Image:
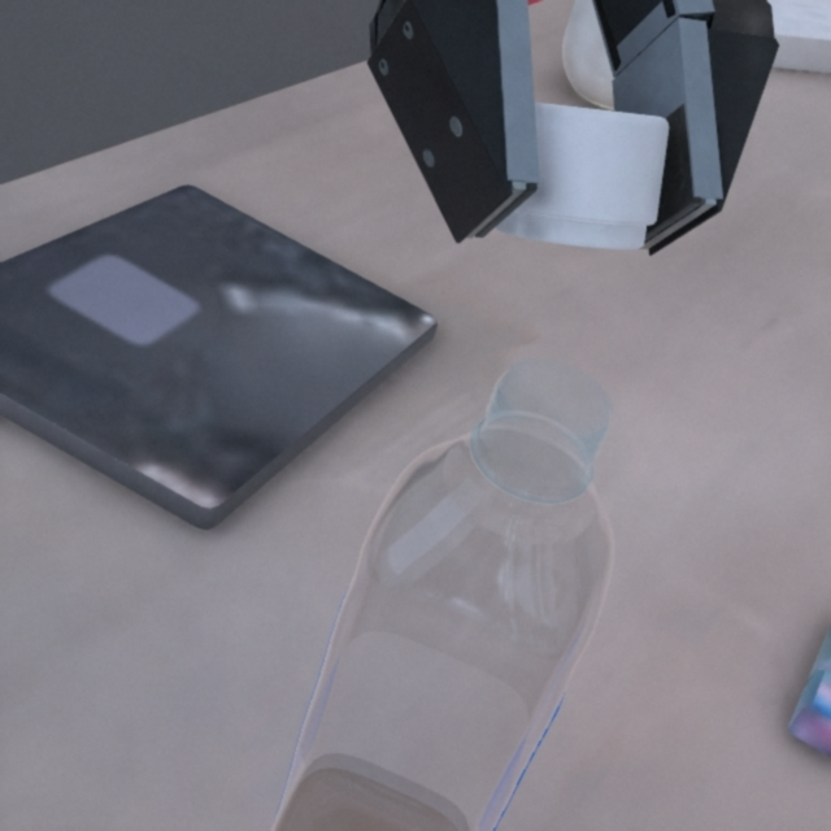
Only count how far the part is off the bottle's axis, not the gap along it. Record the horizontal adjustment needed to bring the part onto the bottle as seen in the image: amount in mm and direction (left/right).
9.8 mm right
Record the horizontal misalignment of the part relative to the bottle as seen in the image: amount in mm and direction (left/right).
9.8 mm left
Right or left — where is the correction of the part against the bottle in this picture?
Right
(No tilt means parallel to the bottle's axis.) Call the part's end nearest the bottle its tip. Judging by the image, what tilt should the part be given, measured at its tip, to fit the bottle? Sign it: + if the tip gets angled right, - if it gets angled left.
-13°
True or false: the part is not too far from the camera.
True
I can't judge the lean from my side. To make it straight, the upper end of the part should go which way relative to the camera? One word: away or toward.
toward
